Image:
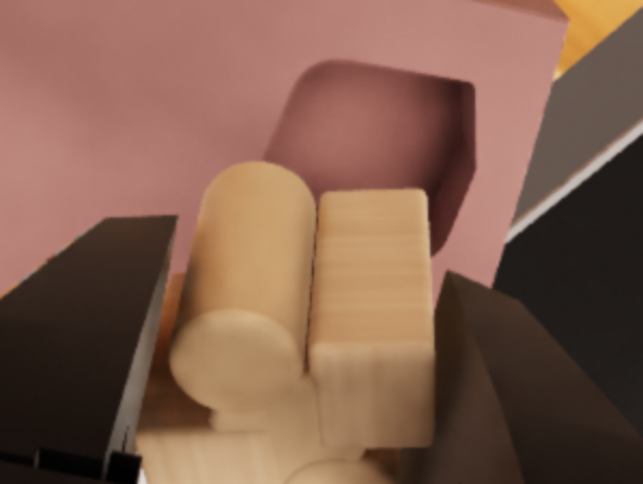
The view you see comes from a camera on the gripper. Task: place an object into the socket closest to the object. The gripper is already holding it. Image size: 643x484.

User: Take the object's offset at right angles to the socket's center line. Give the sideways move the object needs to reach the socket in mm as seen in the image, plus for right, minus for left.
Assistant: +9.1 mm

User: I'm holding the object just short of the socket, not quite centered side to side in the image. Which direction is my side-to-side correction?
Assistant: Rightward.

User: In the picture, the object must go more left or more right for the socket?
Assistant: More right

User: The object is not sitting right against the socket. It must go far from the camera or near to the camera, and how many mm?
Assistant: Far from the camera, by 0.9 mm.

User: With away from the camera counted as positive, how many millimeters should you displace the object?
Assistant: 0.9 mm

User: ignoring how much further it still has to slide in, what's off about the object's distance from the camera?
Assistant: it's too close

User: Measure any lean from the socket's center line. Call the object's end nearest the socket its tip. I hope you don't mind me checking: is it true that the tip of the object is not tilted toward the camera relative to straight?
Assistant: No

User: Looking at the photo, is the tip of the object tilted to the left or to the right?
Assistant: To the right.

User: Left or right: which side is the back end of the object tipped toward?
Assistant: Left
